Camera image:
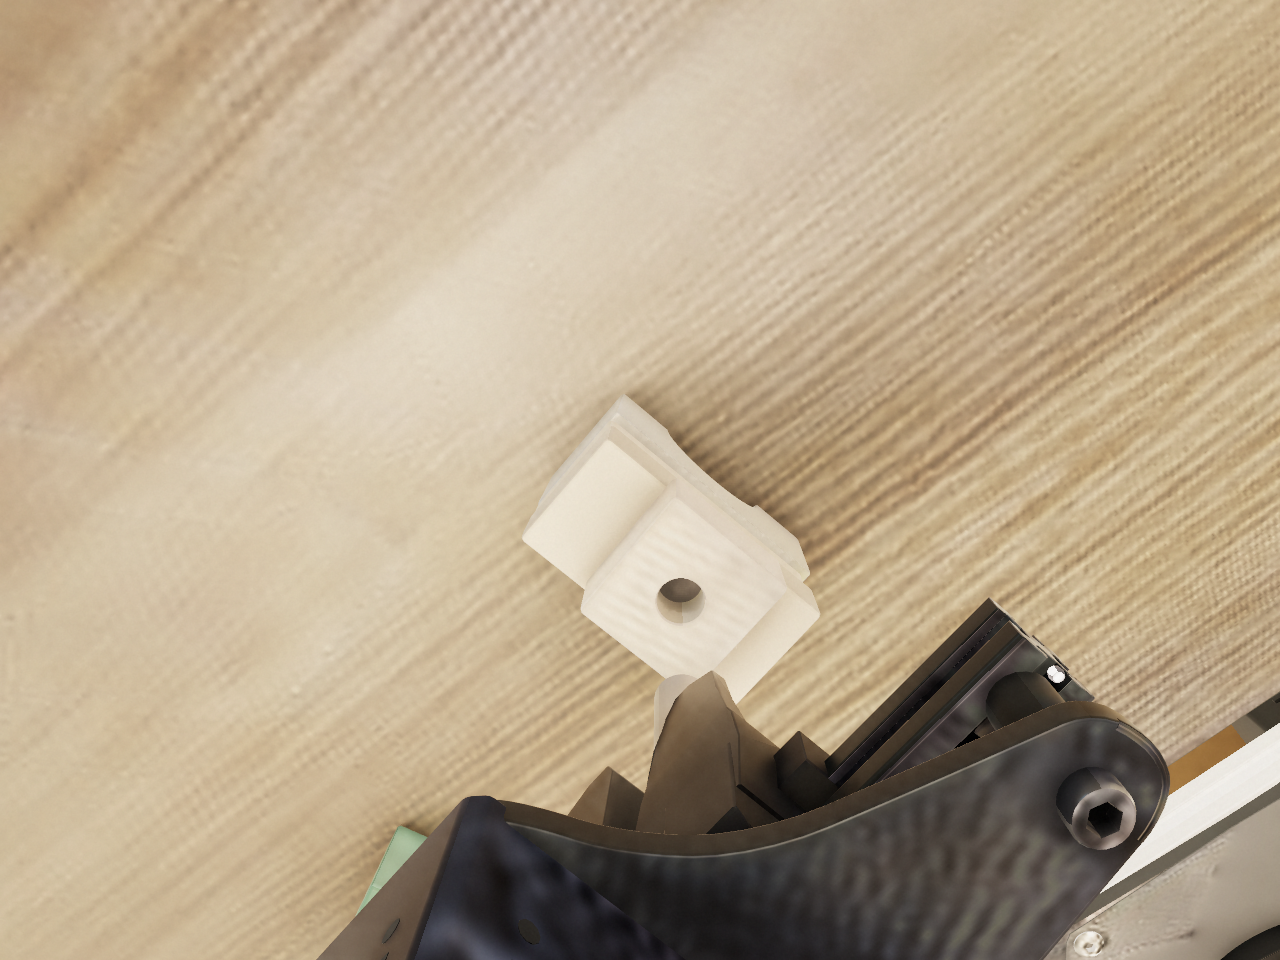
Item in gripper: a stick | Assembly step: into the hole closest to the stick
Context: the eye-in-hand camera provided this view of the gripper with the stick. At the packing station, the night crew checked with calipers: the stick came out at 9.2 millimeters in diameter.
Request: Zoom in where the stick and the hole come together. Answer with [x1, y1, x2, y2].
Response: [550, 540, 800, 790]
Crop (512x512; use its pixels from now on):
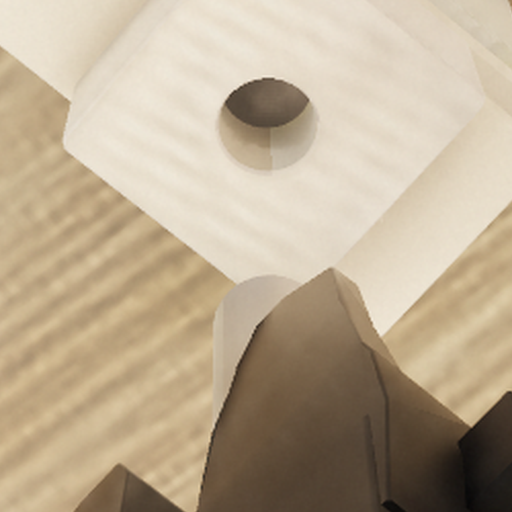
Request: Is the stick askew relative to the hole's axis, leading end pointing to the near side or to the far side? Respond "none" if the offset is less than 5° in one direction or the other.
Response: none
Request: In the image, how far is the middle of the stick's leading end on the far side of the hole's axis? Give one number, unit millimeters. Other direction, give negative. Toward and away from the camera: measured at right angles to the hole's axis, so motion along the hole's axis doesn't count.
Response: 5
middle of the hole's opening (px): [267, 127]
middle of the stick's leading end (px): [269, 325]
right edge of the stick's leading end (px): [326, 324]
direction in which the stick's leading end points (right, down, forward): [0.02, -0.24, 0.97]
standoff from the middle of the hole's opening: 33 mm
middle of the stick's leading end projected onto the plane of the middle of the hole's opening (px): [266, 173]
